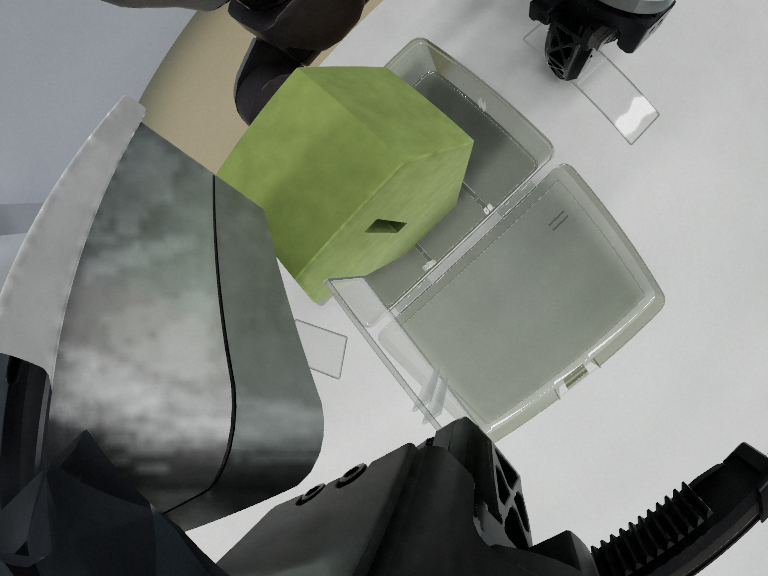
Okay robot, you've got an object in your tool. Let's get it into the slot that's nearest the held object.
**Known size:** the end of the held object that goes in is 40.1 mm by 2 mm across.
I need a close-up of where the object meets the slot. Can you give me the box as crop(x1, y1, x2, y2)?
crop(110, 60, 570, 520)
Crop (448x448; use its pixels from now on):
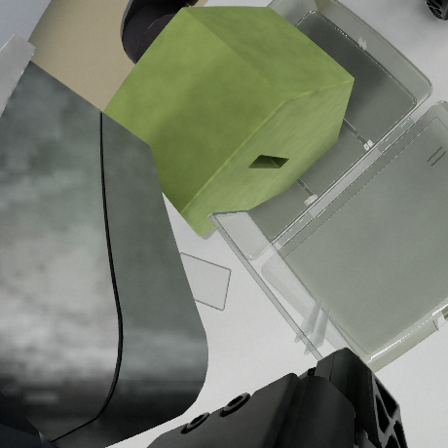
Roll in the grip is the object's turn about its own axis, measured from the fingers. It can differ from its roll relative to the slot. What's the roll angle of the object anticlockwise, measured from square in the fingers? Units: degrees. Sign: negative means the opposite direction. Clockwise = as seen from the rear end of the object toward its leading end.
+1
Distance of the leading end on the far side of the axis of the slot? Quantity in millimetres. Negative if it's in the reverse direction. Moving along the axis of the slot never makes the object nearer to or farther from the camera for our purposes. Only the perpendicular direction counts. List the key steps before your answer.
Leading end at [230, 212], slot at [271, 162]
Gap along the axis ≈ 7.2 mm
Pushed straight in, it lands at [218, 199]
Its miss has a component of 8.4 px nearer to the camera
Scale that way ≈ 0.56 px/mm
Offset = 8.4 / 0.56 = 15.0 mm
So: -15.0
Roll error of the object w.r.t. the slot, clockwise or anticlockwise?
clockwise
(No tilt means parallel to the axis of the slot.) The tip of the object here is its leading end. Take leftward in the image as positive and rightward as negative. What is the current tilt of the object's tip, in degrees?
-4°
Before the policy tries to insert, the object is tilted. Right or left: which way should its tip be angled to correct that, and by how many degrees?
Left, 4 degrees
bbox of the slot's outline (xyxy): [247, 154, 289, 168]
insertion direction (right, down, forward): [-0.66, -0.74, 0.10]
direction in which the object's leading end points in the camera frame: [-0.60, -0.79, 0.11]
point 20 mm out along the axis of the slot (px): [302, 196]
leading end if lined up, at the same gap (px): [282, 174]
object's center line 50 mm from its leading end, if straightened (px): [315, 308]
